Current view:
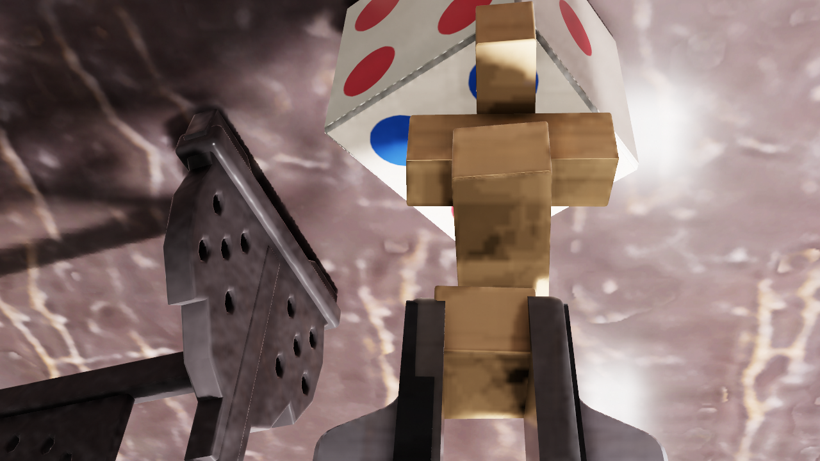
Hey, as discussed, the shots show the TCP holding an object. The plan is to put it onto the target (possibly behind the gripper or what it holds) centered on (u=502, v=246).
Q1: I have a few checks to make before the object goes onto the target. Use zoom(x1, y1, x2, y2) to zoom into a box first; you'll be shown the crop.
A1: zoom(330, 60, 700, 430)
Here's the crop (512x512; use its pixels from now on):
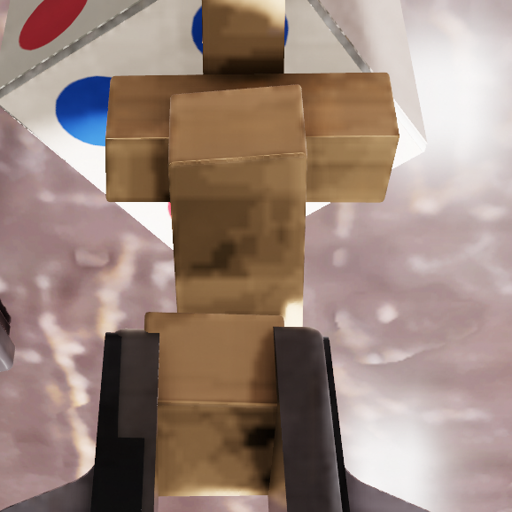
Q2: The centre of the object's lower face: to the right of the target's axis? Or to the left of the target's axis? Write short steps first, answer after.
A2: Leading end at (216, 359), target at (238, 257)
Gap along the axis ≈ 13.6 mm
Pushed straight on, it lands at (215, 284)
Its miss has a component of 23.1 px left
Scale that way ≈ 7.25 px/mm
Offset = 23.1 / 7.25 = 3.2 mm
=> left
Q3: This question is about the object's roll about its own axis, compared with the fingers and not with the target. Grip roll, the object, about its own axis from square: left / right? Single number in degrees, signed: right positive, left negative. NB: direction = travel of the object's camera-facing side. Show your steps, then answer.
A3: Across its leading end, its midline runs from (149, 360) to (283, 357)
Square in the fingers, that would run from (149, 358) to (282, 360)
So it's rolled about 3° left
=> -3
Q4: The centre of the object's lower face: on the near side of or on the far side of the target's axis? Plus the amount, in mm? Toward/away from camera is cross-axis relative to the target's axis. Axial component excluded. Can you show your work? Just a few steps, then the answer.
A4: Leading end at (216, 359), target at (238, 257)
Gap along the axis ≈ 13.6 mm
Pushed straight on, it lands at (215, 284)
Its miss has a component of 26.6 px to the far side
Scale that way ≈ 5.0 px/mm
Offset = 26.6 / 5.0 = 5.3 mm
=> far side, 5.3 mm
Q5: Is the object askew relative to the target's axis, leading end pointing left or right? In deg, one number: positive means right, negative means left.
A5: 0
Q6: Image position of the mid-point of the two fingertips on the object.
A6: (213, 381)
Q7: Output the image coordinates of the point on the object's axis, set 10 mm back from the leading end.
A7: (217, 420)
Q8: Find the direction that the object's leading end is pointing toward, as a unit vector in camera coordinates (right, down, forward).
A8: [0.04, -0.71, 0.71]
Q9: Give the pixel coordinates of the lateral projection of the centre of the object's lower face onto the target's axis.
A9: (240, 332)
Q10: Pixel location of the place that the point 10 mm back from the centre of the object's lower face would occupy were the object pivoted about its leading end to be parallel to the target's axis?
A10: (216, 420)
